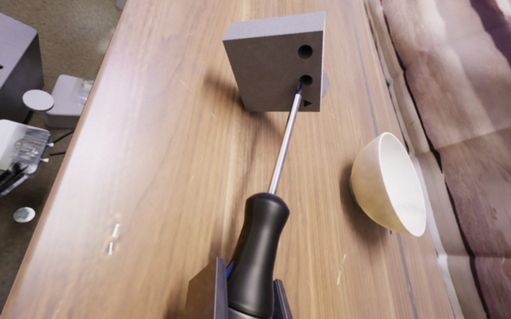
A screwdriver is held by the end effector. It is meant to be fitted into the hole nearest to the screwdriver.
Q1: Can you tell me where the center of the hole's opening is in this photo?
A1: (305, 80)
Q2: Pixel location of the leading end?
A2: (301, 84)
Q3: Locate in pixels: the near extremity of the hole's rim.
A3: (306, 74)
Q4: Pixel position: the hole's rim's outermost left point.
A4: (299, 79)
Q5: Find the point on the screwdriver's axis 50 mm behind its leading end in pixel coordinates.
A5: (287, 132)
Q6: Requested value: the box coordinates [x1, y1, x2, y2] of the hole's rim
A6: [299, 74, 312, 86]
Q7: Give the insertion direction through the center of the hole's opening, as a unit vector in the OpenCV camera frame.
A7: [0.22, -0.83, 0.51]
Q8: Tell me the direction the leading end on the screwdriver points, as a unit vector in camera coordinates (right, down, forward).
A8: [0.28, -0.86, 0.43]
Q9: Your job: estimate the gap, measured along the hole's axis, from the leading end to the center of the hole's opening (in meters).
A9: 0.0026 m
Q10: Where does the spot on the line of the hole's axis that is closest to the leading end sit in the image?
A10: (305, 82)
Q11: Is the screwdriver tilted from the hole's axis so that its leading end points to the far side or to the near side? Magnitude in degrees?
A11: Near side, 5 degrees
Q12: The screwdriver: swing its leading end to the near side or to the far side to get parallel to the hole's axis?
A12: Far side
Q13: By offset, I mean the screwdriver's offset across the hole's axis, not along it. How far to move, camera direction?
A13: 2.2 mm toward the camera.
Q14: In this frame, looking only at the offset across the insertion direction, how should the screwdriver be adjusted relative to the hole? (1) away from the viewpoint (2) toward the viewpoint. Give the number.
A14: 2
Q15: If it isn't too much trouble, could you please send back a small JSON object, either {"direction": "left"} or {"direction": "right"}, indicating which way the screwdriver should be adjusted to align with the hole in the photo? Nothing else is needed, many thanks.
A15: {"direction": "right"}
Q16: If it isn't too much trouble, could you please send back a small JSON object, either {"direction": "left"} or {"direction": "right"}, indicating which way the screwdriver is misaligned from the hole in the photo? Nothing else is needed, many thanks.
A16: {"direction": "left"}
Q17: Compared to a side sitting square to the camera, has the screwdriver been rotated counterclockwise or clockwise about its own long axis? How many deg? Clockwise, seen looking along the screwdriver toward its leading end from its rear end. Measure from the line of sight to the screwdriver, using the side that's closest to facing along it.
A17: Can't tell exactly from this view: somewhere between 1 degree clockwise and 37 degrees counterclockwise. I'd look again from closer, or from another side.
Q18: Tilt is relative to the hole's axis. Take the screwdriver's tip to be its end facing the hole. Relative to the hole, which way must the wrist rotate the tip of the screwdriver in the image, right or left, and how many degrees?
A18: Left, 4 degrees
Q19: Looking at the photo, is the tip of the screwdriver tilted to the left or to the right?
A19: To the right.
